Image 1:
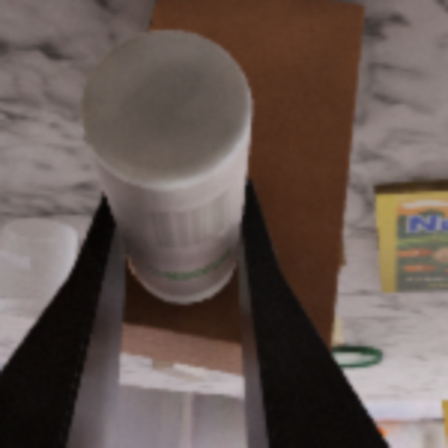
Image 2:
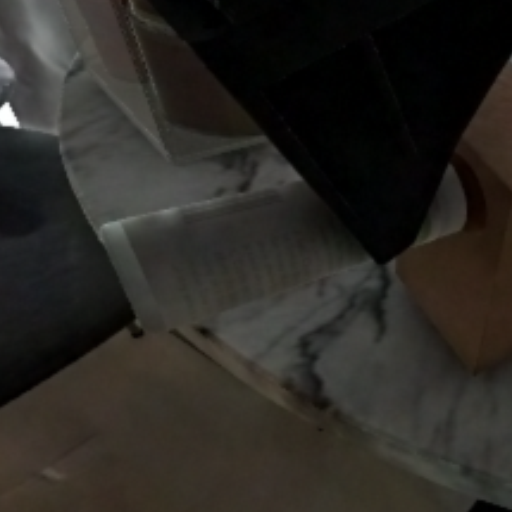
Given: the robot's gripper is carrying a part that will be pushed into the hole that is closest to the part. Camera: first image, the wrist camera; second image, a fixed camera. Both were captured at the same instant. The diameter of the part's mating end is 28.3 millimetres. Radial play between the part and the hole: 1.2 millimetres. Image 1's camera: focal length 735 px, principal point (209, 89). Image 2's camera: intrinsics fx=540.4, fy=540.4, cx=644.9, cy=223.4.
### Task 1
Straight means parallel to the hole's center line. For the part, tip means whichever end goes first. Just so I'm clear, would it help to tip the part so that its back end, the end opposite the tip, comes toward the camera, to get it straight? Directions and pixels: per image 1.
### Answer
No
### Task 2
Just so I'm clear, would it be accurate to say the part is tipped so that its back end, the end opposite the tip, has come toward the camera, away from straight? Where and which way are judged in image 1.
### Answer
Yes
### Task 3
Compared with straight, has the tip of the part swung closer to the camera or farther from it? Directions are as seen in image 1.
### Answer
farther
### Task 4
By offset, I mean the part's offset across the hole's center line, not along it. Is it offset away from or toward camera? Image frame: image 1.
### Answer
Toward
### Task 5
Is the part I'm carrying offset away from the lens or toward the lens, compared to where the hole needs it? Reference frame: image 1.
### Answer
It's offset toward the lens.
